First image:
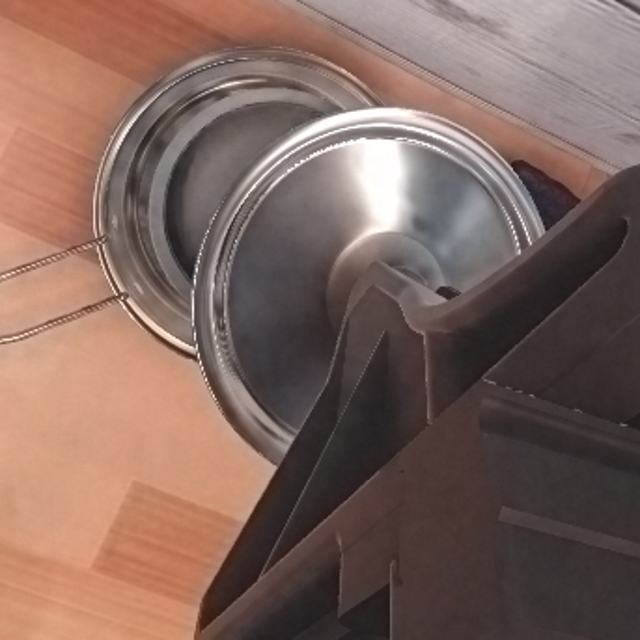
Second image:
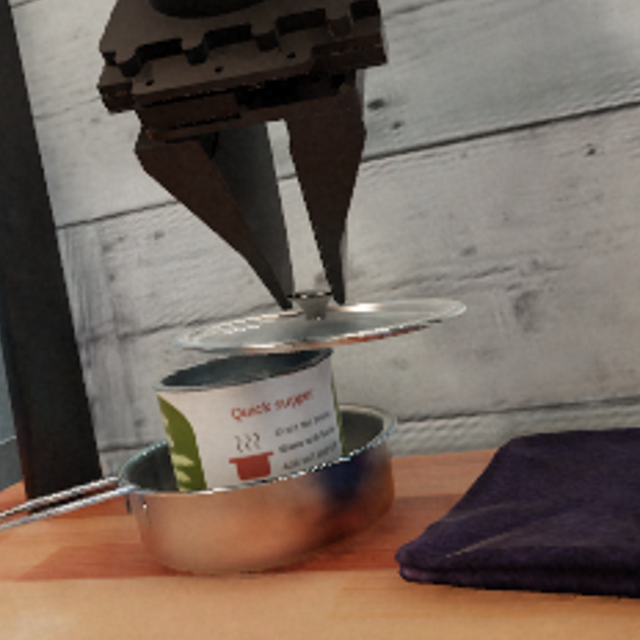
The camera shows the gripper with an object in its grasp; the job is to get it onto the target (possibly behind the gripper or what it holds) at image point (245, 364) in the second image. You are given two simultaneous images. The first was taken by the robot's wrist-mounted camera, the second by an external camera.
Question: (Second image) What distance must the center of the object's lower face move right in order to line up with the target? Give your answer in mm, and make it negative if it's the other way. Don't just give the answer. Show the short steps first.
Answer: Leading end at (318, 332), target at (245, 364)
Gap along the axis ≈ 8.6 mm
Pushed straight on, it lands at (323, 357)
Its miss has a component of 78.0 px right
Scale that way ≈ 2.95 px/mm
Offset = 78.0 / 2.95 = 26.4 mm
Answer: -26.4

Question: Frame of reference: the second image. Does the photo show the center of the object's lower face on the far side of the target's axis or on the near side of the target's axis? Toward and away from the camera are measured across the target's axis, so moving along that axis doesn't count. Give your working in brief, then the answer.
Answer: Leading end at (318, 332), target at (245, 364)
Gap along the axis ≈ 8.6 mm
Pushed straight on, it lands at (323, 357)
Its miss has a component of 8.7 px to the near side
Scale that way ≈ 0.47 px/mm
Offset = 8.7 / 0.47 = 18.5 mm
Answer: Near side
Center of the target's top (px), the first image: (280, 213)
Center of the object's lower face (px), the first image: (382, 292)
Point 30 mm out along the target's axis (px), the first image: (294, 222)
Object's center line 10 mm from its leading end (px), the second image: (314, 301)
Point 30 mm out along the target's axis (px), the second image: (228, 280)
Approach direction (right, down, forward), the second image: [0.20, 0.98, -0.02]
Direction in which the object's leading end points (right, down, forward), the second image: [0.13, 0.99, -0.03]
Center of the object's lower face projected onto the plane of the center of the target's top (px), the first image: (374, 287)

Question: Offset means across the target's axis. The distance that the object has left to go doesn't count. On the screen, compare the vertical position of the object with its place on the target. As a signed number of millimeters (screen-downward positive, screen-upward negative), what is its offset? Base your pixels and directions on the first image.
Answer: +20.1 mm
